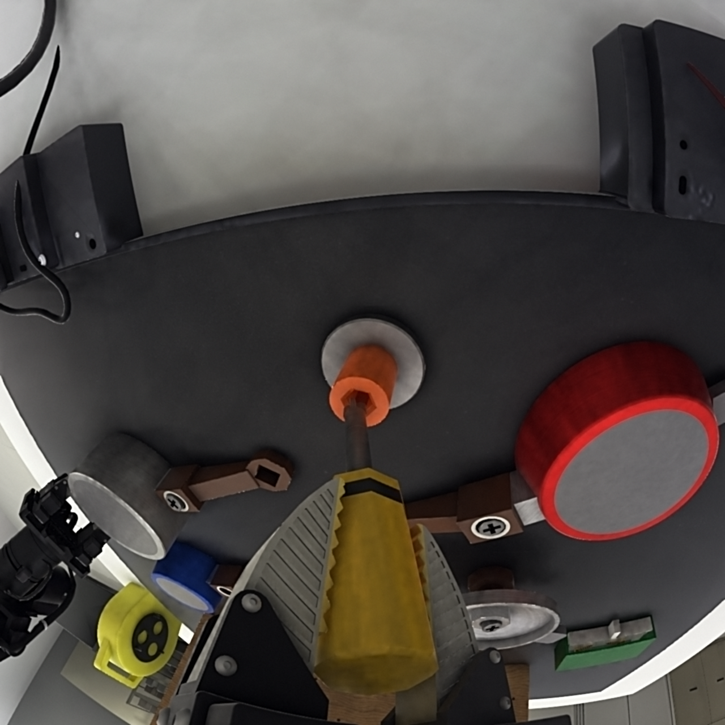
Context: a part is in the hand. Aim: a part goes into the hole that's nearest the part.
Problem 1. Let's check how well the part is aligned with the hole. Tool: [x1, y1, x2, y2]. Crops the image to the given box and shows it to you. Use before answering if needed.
[310, 360, 410, 460]
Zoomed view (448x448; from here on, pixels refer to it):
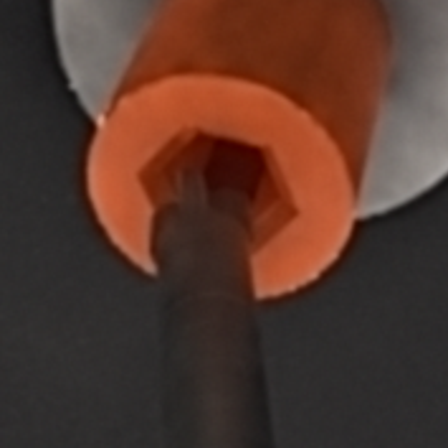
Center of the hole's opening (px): [217, 193]
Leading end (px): [198, 203]
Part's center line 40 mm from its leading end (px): [215, 426]
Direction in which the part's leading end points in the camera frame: [-0.05, -0.34, 0.94]
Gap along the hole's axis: 2 mm
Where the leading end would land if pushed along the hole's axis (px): [203, 192]
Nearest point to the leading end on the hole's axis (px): [213, 204]

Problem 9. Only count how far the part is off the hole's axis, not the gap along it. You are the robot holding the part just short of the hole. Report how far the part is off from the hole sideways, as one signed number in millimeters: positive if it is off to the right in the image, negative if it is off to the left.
-1 mm

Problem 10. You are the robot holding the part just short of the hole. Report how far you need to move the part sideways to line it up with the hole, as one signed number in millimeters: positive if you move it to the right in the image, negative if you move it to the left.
+1 mm

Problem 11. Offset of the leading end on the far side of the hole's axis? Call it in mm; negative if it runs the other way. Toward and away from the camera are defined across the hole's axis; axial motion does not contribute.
0

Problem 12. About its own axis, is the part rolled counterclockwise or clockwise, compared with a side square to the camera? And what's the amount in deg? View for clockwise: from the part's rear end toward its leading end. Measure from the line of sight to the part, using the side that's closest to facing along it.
Clockwise, 34°

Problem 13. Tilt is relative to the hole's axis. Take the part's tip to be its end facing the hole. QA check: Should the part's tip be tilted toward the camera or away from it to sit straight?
The tip should be tilted 14° toward the camera.
